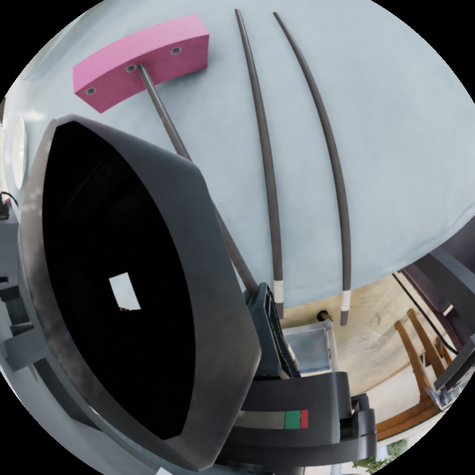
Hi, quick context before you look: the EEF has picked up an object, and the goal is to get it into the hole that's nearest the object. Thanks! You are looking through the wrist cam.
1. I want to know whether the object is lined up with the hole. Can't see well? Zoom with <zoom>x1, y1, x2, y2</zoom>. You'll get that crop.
<zoom>90, 40, 190, 140</zoom>
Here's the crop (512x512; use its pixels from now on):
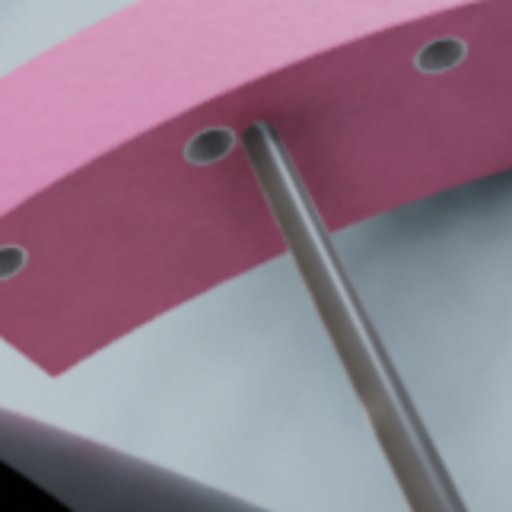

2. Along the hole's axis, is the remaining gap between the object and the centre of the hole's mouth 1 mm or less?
Yes

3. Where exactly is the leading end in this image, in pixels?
(255, 129)

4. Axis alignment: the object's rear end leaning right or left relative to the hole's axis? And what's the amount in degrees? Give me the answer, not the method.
Right, 5°

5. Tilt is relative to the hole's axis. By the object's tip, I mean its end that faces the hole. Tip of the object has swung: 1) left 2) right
1

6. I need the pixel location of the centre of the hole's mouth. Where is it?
(210, 145)

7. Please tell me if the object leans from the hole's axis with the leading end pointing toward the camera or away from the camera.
Toward

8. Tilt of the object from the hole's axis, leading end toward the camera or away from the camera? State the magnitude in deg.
Toward, 3°

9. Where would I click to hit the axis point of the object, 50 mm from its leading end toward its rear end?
(403, 437)

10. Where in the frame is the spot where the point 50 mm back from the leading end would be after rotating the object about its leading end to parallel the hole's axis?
(360, 444)

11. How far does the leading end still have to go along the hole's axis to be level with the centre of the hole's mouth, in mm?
0.8 mm

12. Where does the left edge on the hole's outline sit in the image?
(187, 154)

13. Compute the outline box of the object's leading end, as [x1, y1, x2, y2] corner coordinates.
[237, 116, 272, 141]

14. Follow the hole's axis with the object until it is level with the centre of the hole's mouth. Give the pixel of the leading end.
(254, 125)
